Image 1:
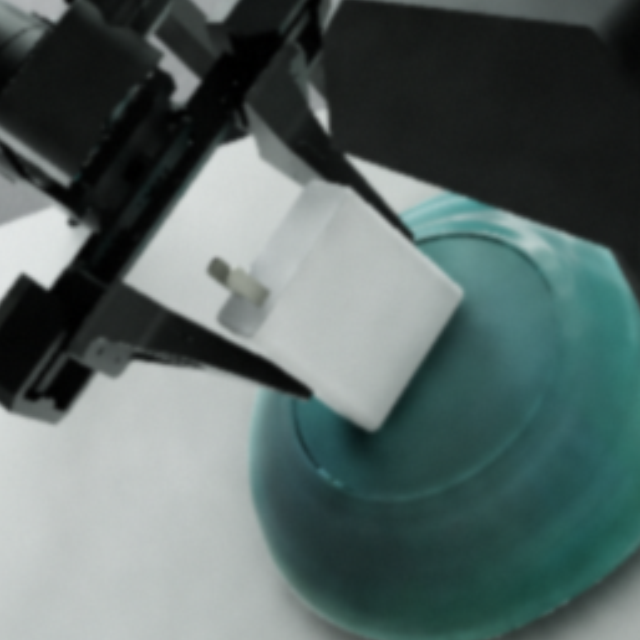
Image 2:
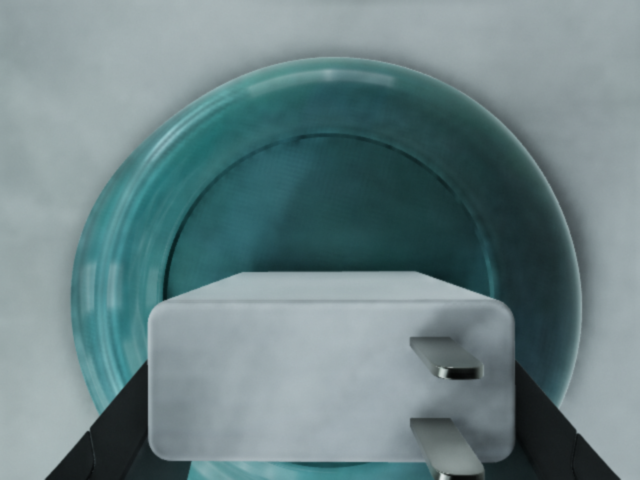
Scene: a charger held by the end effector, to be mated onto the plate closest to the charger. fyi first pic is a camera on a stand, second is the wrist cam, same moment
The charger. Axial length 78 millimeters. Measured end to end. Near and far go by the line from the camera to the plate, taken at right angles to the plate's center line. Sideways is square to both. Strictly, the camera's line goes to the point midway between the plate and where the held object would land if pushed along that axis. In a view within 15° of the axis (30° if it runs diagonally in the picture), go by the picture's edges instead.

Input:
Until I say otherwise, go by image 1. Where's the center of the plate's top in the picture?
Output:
[413, 360]
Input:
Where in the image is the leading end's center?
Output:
[398, 352]
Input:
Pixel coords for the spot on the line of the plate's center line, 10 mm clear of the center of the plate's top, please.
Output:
[397, 346]
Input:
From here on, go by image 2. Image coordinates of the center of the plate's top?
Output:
[329, 293]
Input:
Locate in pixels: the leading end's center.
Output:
[329, 313]
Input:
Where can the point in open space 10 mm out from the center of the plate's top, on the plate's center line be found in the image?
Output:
[329, 294]
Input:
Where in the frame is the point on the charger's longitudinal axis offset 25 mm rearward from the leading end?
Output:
[329, 331]
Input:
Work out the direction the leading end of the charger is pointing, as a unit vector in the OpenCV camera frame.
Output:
[0.02, 0.00, 1.00]
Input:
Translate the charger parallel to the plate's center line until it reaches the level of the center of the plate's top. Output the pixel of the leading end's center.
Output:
[329, 313]
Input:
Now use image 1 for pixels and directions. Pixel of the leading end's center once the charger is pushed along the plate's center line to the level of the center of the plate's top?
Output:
[401, 354]
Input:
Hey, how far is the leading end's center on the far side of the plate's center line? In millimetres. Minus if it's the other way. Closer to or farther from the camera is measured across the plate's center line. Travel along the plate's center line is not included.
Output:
6
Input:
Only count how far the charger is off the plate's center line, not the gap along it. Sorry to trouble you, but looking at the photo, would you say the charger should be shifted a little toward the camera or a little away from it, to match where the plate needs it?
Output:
toward
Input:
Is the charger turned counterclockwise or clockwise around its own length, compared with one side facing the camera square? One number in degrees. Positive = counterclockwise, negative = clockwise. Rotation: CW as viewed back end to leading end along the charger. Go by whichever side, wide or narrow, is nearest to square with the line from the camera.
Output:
10.6
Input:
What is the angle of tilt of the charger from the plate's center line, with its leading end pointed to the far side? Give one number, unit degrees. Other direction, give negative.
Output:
-5.1
